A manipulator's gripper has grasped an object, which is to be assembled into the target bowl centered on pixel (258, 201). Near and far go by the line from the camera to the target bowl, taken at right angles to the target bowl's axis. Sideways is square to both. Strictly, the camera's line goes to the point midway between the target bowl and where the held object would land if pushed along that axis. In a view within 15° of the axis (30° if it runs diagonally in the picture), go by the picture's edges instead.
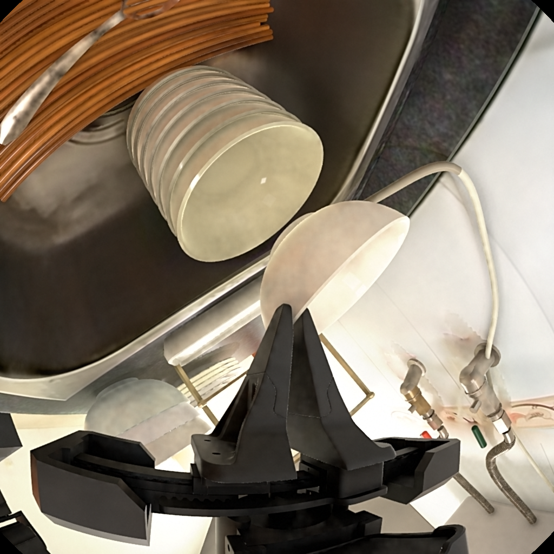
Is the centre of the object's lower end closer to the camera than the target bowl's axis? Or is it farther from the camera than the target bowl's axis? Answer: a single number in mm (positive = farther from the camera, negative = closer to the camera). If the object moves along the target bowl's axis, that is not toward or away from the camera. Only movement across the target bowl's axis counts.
+24

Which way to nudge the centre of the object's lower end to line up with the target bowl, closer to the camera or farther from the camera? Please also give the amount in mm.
24 mm closer

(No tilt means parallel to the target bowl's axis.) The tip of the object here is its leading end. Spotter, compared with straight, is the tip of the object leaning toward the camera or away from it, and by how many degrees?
Away from the camera, 6°

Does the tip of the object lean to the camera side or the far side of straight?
It leans to the far side, by 6°.

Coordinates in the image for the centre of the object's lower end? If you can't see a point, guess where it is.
[297, 241]

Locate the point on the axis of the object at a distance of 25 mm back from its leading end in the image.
[322, 265]

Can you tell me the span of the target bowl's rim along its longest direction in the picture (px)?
168

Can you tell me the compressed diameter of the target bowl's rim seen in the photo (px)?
93

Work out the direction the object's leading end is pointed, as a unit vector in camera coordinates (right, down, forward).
[-0.63, -0.67, 0.39]

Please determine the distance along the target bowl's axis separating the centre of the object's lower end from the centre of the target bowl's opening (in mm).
31

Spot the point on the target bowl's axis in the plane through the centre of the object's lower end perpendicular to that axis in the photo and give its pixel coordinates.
[288, 232]

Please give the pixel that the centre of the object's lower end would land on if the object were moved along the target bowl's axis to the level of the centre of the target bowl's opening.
[270, 212]

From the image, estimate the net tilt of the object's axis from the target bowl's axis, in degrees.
7
